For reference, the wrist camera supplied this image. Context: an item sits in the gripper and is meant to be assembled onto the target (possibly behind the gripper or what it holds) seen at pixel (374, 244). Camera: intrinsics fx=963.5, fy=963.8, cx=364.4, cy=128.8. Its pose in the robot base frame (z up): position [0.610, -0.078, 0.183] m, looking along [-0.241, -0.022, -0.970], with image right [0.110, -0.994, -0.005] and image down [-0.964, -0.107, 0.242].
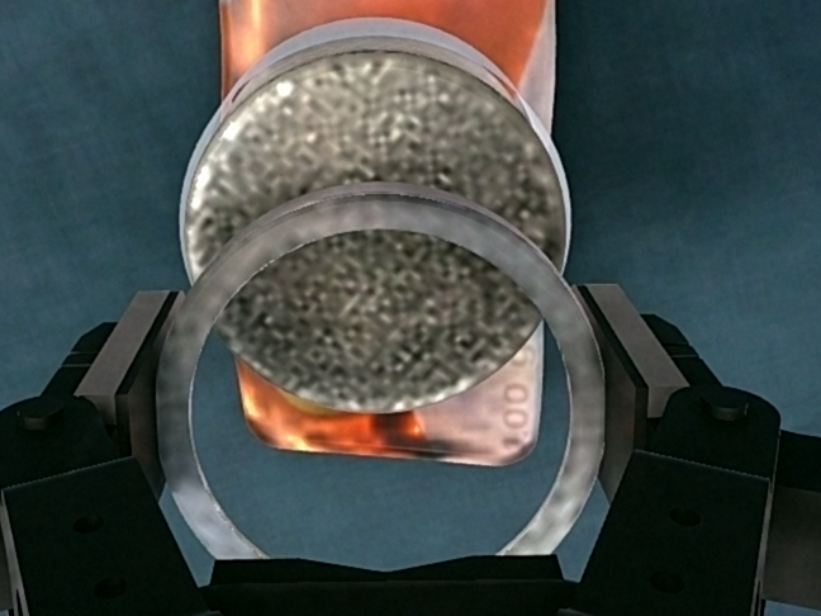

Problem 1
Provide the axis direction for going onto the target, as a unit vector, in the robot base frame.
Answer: [0.00, 0.00, -1.00]
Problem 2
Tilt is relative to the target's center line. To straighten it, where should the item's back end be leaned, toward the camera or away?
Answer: It should be leaned away from the camera.
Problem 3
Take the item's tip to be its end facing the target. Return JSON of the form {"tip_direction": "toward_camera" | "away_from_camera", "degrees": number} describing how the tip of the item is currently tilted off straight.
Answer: {"tip_direction": "away_from_camera", "degrees": 7}
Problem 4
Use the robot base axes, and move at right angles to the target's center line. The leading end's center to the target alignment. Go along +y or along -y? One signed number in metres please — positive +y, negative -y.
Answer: 0.0031
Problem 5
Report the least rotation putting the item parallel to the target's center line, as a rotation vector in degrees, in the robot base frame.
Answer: [1, -7, 0]
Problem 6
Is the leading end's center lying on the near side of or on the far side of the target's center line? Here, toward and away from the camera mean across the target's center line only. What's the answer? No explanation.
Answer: far side
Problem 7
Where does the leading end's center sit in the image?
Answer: (379,394)
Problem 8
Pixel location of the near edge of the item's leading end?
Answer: (376,181)
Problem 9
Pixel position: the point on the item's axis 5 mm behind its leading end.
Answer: (380,408)
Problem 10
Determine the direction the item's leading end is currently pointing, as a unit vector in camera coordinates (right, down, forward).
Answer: [0.00, -0.12, 0.99]
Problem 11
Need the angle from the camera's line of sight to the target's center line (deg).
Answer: 21
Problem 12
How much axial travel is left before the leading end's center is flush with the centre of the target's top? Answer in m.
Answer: 0.0054 m
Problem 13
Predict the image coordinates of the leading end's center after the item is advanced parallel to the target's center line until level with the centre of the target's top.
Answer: (379,376)
